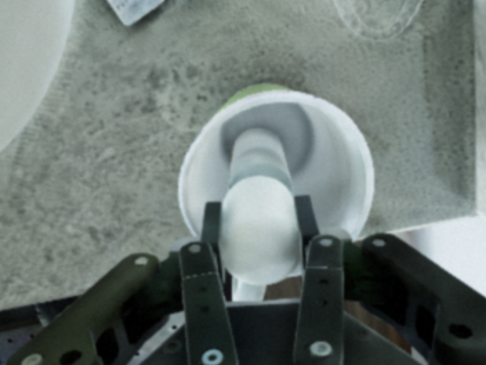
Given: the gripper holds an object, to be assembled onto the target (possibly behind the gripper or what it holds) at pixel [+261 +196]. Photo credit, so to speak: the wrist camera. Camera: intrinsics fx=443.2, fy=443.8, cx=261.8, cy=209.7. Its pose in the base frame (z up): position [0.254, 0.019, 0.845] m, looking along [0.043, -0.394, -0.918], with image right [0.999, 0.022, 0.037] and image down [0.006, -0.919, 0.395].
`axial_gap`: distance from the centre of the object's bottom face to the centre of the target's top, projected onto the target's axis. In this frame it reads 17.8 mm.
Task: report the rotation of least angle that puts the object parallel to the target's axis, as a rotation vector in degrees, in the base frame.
[-3, 0, 0]

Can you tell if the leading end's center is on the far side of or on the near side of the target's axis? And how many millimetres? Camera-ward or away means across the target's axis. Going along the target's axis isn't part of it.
near side, 0.5 mm

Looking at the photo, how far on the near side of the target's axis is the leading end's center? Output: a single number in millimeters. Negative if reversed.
0.5

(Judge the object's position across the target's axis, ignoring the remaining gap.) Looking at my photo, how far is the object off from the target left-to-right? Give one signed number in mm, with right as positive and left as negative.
-2.1 mm

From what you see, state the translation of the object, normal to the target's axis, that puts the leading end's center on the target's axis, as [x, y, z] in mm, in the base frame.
[2.1, -0.3, 0.0]

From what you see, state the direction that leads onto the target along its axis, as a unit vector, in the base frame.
[0.00, 0.00, -1.00]

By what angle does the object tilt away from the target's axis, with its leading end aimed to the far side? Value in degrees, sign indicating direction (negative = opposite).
-3.3

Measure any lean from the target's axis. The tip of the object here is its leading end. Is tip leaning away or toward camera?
toward
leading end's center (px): (258, 208)
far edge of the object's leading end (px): (261, 239)
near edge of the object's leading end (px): (255, 175)
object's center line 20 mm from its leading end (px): (259, 228)
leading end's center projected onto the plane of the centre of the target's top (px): (257, 195)
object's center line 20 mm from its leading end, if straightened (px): (259, 226)
